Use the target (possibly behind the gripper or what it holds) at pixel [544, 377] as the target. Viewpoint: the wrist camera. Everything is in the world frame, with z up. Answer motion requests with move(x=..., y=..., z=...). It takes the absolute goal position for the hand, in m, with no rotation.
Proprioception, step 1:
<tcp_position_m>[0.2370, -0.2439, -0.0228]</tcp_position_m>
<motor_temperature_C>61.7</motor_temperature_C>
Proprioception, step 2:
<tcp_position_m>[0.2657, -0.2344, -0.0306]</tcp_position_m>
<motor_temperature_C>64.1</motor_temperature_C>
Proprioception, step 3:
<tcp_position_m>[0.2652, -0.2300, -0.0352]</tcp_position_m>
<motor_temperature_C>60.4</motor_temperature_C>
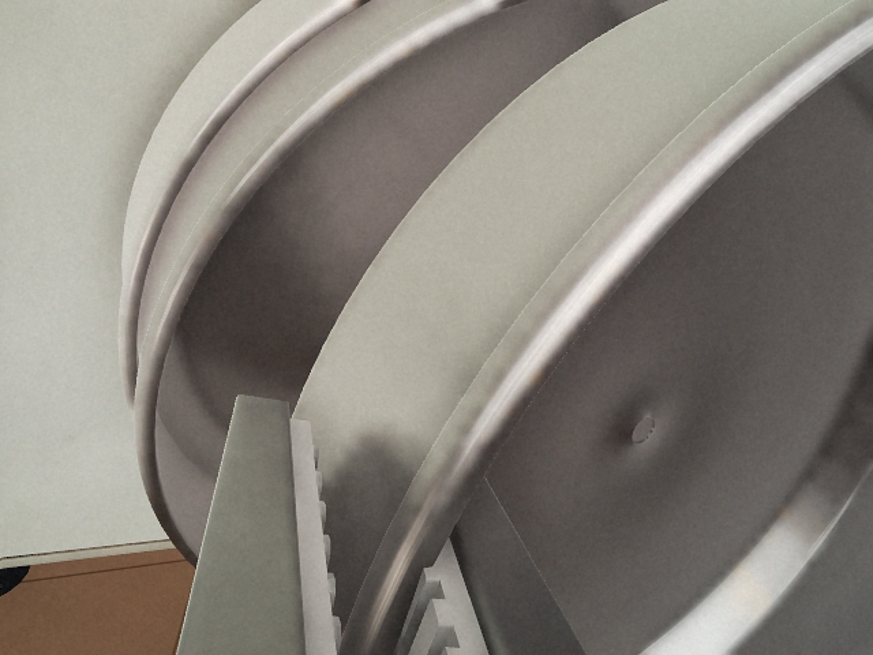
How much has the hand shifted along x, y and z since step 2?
[-0.0005, 0.0044, -0.0046]
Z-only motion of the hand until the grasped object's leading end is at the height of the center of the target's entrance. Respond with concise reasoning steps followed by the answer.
Now at [0.2652, -0.2300, -0.0352]
Move by [0.0000, 0.0000, -0.0218]
x: 0.2652 + 0.0000 = 0.2652
y: -0.2300 + 0.0000 = -0.2300
z: -0.0352 - 0.0218 = -0.0570
Final answer: move(x=0.2652, y=-0.2300, z=-0.0570)
